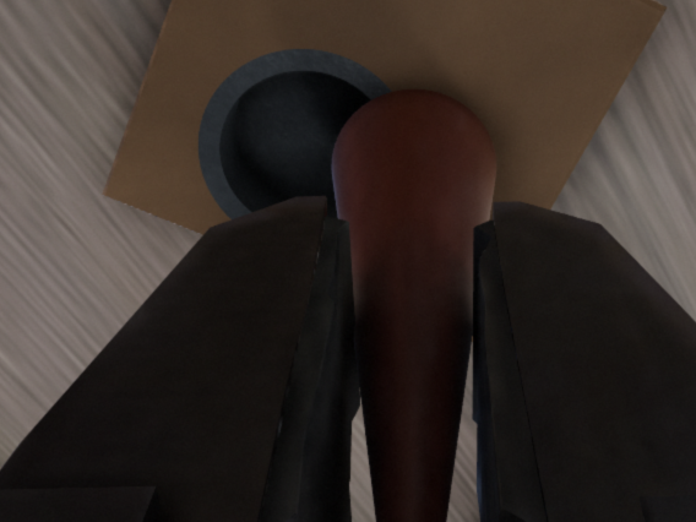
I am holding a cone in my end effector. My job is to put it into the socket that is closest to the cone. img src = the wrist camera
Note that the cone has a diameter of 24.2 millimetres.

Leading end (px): [414, 167]
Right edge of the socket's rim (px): [392, 168]
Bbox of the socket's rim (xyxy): [219, 71, 392, 232]
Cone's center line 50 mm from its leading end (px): [416, 361]
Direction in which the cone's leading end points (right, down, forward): [-0.01, -0.35, 0.94]
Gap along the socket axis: 0 mm
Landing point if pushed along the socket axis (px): [414, 166]
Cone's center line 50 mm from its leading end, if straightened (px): [416, 370]
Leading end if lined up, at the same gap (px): [306, 156]
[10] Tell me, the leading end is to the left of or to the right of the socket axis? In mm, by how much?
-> Right, 16 mm
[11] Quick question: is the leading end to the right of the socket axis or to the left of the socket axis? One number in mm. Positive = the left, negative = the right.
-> -16
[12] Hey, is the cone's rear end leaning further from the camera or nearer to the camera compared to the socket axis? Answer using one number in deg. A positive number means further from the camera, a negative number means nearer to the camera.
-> -1
